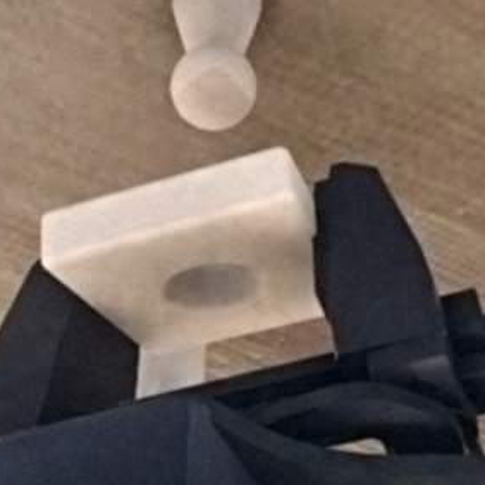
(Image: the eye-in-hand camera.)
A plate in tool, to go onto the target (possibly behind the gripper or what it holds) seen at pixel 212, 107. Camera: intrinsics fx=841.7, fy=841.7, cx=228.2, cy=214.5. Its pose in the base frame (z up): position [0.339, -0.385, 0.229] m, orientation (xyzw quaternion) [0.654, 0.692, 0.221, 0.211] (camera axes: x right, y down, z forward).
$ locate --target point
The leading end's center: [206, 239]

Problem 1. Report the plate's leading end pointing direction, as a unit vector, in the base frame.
[-0.38, -0.13, -0.92]
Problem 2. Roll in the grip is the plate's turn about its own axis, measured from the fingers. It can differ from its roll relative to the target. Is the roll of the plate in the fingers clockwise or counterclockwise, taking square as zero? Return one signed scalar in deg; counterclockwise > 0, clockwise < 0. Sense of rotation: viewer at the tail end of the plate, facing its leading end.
-2
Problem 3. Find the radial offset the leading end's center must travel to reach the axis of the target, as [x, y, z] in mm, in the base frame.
[-3.4, 0.1, 0.0]
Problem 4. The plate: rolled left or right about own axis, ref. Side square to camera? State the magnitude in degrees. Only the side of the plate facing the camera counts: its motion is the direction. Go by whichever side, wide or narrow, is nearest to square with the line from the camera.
18° left
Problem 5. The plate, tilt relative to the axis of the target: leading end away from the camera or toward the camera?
toward
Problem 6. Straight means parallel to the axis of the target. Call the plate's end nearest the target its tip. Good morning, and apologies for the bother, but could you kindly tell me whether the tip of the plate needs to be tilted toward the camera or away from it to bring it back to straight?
Away
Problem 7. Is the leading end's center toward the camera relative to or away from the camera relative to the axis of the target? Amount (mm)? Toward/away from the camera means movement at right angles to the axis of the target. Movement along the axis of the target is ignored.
3.4 mm away
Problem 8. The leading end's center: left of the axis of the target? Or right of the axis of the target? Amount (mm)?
0.1 mm left
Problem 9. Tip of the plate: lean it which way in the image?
Right
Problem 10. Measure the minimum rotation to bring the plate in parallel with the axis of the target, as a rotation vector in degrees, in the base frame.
[8, -22, 0]
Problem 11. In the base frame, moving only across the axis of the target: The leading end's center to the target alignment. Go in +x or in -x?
-x
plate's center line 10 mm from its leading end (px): [212, 288]
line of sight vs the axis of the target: 28°
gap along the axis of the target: 44.2 mm
